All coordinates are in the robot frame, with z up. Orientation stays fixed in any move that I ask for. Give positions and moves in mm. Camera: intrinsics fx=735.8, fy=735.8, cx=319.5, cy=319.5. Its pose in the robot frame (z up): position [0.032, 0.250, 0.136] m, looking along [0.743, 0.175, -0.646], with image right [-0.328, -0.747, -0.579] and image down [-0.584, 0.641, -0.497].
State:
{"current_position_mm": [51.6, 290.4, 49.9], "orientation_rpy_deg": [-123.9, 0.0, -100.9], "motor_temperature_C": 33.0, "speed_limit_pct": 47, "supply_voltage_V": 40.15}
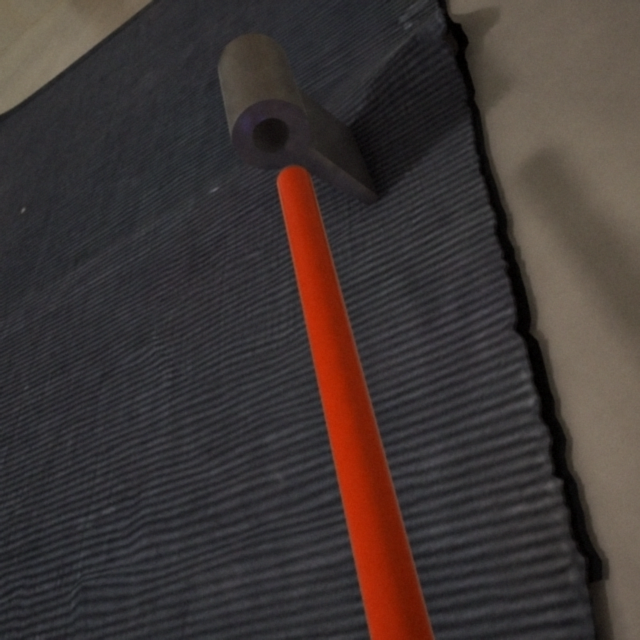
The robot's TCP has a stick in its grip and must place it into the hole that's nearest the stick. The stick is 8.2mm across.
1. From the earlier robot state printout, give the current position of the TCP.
[51.6, 290.4, 49.9]

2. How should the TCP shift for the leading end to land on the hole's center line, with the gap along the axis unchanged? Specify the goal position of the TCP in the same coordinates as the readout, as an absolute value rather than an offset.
[52.3, 294.4, 46.9]
